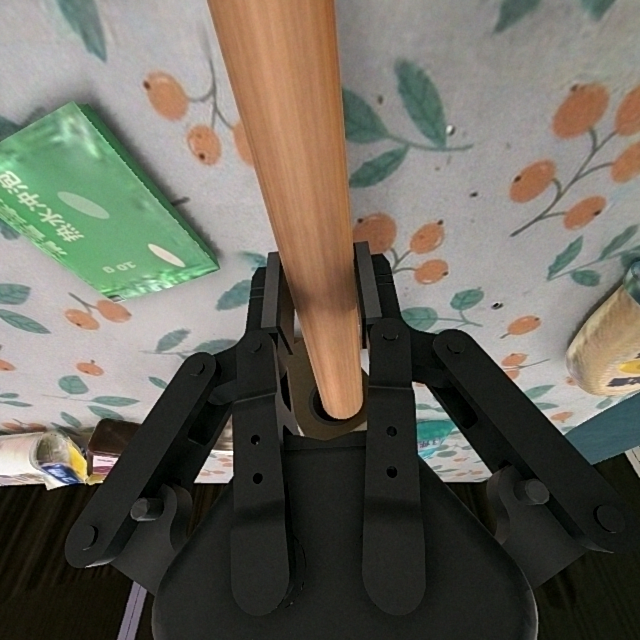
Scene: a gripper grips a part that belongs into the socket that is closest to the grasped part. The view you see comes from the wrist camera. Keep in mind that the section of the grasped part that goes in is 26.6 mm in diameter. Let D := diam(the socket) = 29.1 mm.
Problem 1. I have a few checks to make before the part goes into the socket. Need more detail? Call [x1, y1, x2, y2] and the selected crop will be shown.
[250, 300, 410, 460]
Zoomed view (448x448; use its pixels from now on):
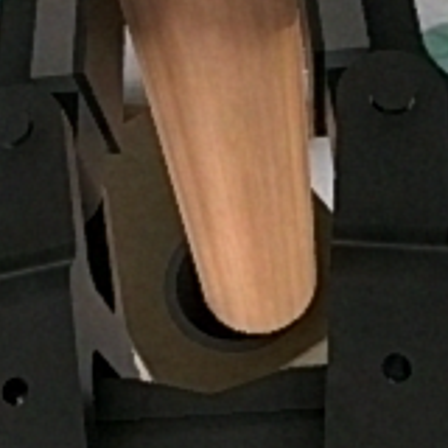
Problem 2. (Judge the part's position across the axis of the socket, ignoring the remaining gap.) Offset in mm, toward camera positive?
2.3 mm
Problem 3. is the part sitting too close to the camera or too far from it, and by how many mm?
too close to the camera, 2.3 mm
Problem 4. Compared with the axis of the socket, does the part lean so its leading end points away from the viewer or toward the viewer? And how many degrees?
toward, 2 degrees
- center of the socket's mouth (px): (236, 280)
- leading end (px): (258, 279)
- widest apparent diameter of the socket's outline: 123 px
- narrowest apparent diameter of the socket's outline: 113 px
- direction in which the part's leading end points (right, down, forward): [0.14, 0.66, 0.74]
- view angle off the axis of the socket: 26 degrees
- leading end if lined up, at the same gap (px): (234, 275)
